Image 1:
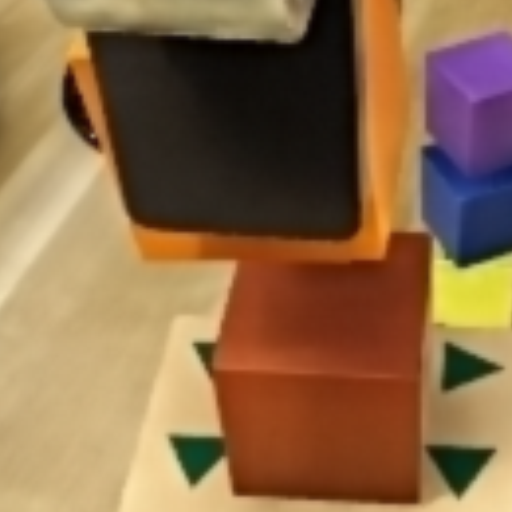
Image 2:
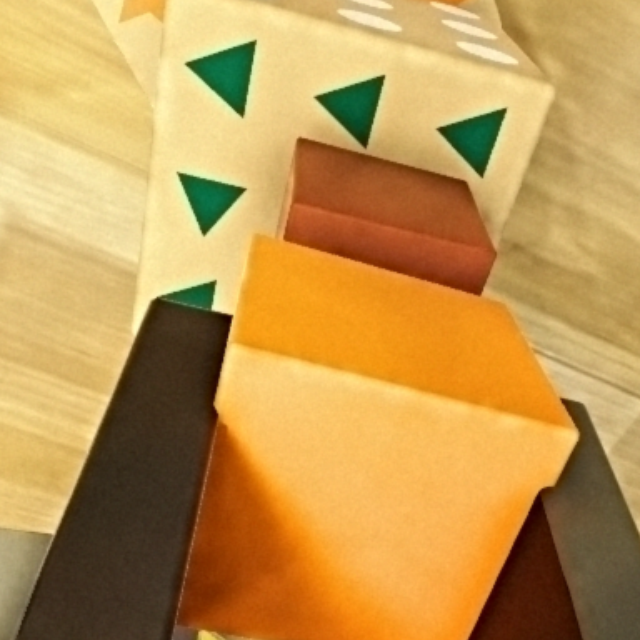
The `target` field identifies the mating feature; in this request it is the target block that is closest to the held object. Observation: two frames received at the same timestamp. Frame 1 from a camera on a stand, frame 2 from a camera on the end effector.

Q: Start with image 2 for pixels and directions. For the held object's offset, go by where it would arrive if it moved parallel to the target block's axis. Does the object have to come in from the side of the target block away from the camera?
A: No
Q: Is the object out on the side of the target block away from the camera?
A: No
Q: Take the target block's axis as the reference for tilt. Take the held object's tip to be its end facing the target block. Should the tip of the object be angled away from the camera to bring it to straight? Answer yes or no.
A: no
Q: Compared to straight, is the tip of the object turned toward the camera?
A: No
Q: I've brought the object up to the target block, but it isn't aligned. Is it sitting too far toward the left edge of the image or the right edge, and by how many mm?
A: The left edge, 3.2 mm
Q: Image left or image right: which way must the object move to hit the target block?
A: Image right
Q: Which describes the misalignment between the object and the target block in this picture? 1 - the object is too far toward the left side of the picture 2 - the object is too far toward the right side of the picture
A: 1
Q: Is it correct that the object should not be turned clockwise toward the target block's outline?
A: Yes
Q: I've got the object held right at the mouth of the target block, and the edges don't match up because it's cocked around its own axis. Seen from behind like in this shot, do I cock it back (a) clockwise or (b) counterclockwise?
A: b
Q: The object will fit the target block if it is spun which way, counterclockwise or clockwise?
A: counterclockwise
